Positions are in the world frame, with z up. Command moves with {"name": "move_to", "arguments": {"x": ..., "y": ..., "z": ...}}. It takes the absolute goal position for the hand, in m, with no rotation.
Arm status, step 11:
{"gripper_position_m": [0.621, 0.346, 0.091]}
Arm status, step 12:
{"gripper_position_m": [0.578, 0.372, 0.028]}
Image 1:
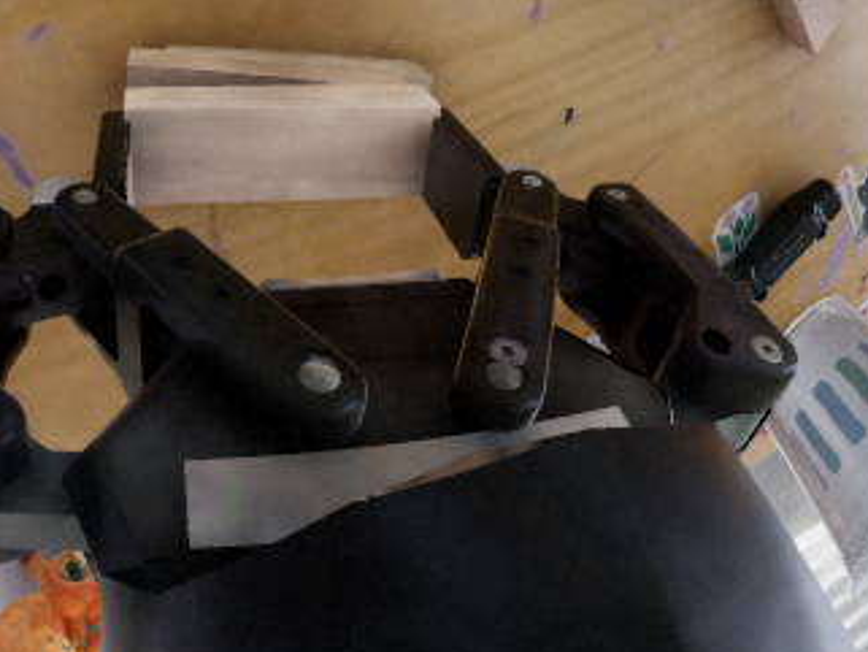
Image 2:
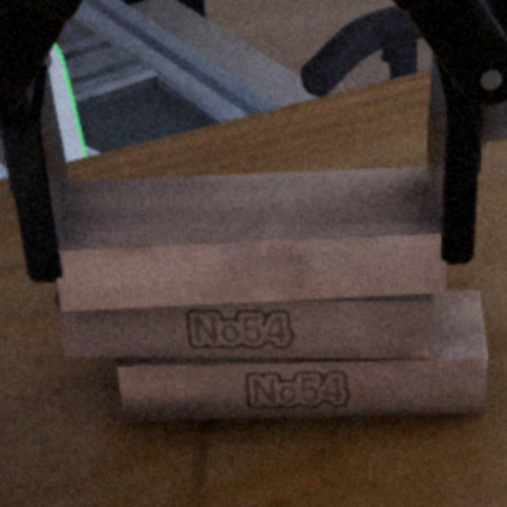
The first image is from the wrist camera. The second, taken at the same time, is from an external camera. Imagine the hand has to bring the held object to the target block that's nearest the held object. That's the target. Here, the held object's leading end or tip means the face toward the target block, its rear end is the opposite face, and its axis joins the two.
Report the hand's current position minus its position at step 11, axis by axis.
[-0.043, 0.026, -0.063]
